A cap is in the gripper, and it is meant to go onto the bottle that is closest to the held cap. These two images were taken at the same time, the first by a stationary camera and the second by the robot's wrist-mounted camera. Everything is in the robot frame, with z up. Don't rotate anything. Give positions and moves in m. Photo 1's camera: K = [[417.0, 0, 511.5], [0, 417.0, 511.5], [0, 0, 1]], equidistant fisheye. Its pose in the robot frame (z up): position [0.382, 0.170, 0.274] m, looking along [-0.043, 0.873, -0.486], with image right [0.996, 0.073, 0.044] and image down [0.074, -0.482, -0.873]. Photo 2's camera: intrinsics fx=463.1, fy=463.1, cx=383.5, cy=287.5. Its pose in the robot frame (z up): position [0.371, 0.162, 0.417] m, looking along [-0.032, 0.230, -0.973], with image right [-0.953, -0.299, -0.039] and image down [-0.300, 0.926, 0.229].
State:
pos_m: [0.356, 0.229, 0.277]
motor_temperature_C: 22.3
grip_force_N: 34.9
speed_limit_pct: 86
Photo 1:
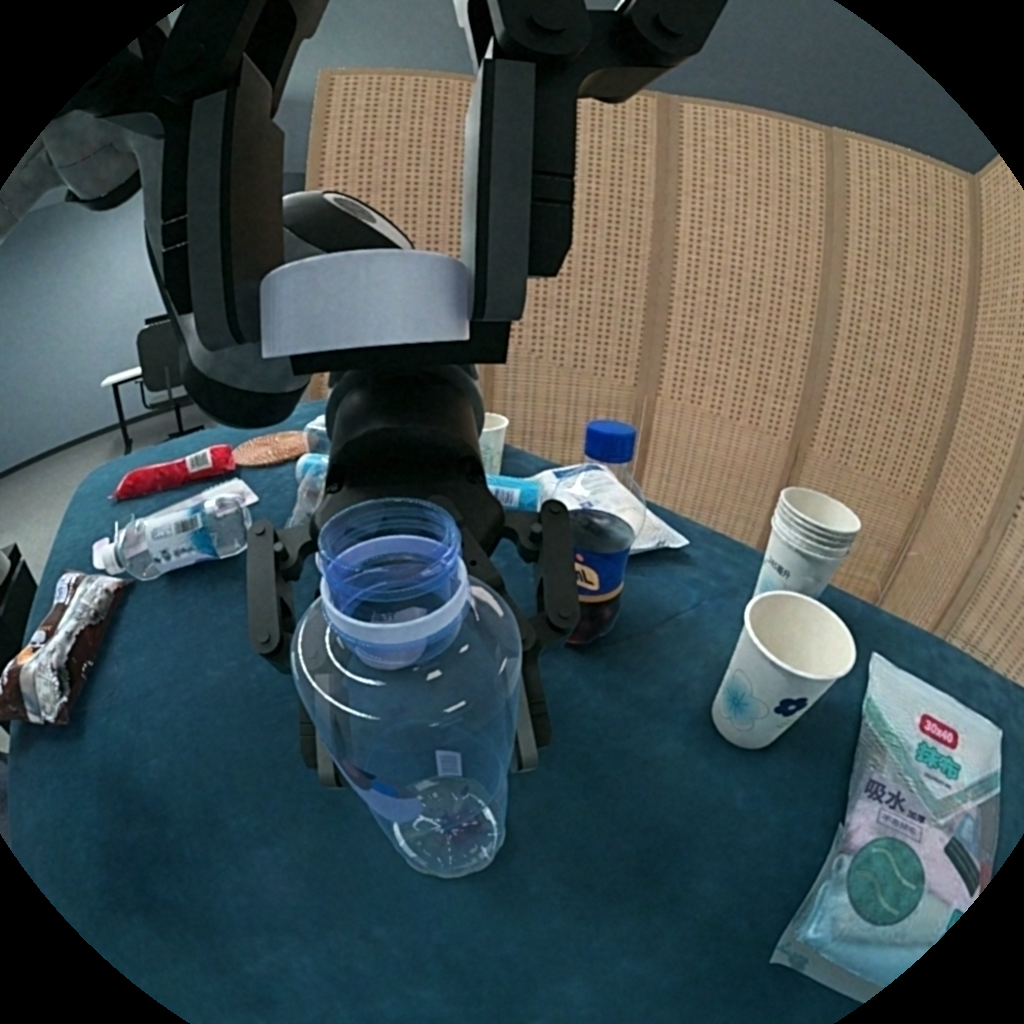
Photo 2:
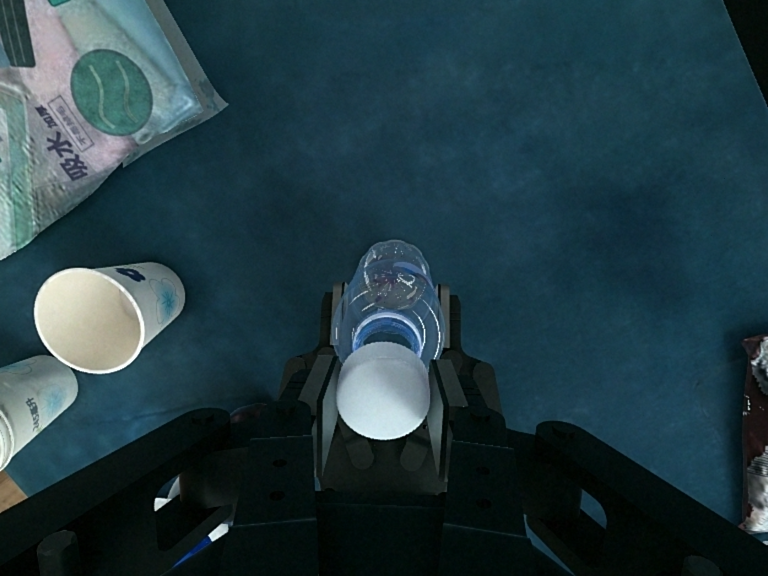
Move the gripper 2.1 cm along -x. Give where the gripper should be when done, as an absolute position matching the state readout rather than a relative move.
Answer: [0.335, 0.229, 0.277]
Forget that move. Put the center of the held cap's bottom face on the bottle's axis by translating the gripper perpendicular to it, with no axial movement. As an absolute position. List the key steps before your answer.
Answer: Now at [0.356, 0.229, 0.277]
Move by [-0.001, 0.005, 0.000]
x: 0.356 - 0.001 = 0.355
y: 0.229 + 0.005 = 0.234
z: 0.277 + 0.000 = 0.277
Answer: [0.355, 0.234, 0.277]
